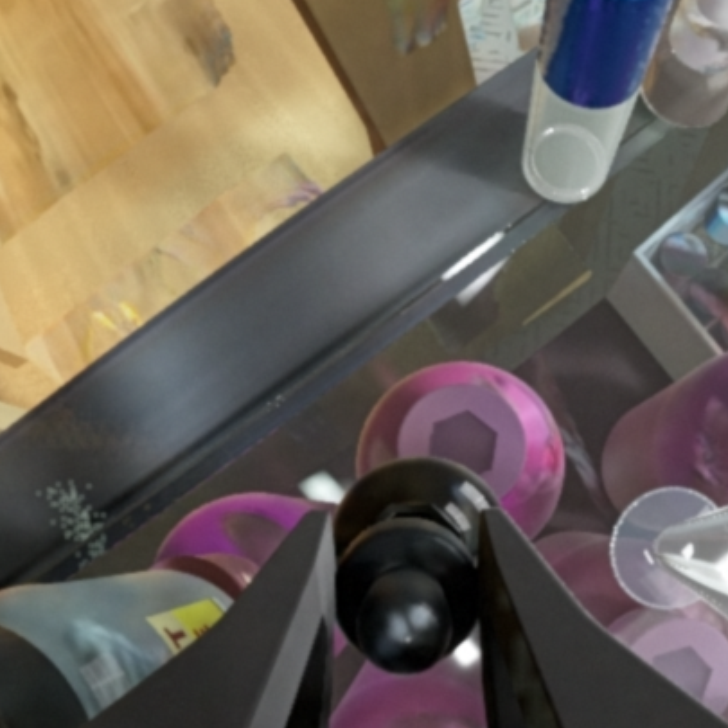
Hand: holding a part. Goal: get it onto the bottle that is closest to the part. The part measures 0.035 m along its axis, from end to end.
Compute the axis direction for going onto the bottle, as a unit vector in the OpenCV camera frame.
[0.06, 0.33, 0.94]
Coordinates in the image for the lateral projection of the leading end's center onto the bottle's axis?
(409, 553)
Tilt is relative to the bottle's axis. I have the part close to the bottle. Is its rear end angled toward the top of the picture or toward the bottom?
Bottom
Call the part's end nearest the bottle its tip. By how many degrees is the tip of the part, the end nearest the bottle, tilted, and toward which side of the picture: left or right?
3° to the left
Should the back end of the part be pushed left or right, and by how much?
Left, 3°
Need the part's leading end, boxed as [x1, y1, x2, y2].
[338, 516, 476, 647]
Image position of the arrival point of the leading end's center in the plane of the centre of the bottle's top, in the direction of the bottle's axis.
(407, 582)
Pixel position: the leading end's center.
(407, 583)
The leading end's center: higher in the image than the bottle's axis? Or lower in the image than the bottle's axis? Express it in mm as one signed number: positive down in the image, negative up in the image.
5
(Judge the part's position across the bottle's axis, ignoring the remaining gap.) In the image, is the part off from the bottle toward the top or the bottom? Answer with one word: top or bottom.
bottom
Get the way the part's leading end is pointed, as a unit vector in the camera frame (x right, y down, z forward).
[0.01, 0.22, 0.98]
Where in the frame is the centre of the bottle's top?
(410, 552)
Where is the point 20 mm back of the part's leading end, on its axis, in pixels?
(405, 612)
